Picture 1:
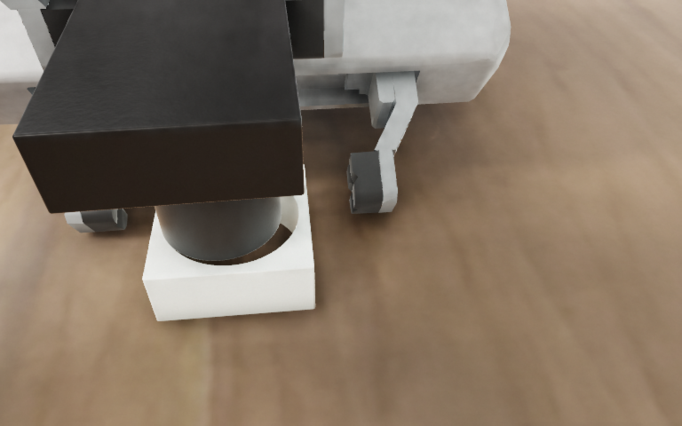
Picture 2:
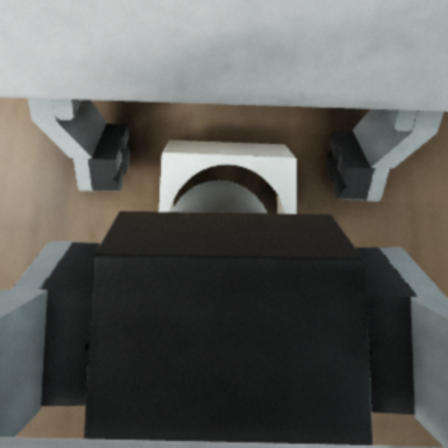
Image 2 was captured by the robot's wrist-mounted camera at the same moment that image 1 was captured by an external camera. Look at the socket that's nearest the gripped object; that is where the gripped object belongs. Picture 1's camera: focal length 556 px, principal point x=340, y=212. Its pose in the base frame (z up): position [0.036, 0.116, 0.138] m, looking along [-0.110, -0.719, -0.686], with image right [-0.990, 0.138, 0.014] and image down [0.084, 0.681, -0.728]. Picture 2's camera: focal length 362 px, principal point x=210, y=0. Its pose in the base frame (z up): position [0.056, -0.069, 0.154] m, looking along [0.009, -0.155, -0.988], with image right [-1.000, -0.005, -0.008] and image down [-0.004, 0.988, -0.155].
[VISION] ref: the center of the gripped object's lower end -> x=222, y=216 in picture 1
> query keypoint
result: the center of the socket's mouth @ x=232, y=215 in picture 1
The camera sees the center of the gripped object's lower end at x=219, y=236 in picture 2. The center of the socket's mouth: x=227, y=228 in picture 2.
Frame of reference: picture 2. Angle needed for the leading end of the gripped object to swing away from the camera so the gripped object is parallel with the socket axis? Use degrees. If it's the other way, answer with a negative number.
+1
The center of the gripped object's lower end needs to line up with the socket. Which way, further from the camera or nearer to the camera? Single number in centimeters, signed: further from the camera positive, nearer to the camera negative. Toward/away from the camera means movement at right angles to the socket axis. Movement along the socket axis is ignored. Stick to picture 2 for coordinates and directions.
-0.2
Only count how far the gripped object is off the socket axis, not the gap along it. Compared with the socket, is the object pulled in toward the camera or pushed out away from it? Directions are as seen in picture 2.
Pushed out
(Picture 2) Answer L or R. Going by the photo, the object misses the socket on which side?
L
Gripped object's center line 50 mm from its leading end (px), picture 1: x=195, y=69
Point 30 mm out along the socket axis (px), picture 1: x=218, y=135
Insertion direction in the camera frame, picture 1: [-0.01, 0.73, 0.69]
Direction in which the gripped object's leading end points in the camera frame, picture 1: [-0.02, 0.71, 0.70]
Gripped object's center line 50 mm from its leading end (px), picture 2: x=224, y=363
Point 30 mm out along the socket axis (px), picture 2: x=231, y=282
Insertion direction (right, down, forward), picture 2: [0.01, 0.15, 0.99]
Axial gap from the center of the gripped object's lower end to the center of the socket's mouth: 0.1 cm
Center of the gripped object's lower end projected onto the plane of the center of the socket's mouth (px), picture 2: x=219, y=234
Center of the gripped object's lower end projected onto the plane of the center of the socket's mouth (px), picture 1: x=222, y=220
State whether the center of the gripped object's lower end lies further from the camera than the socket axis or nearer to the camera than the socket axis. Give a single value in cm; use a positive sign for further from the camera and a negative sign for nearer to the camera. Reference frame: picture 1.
-0.2
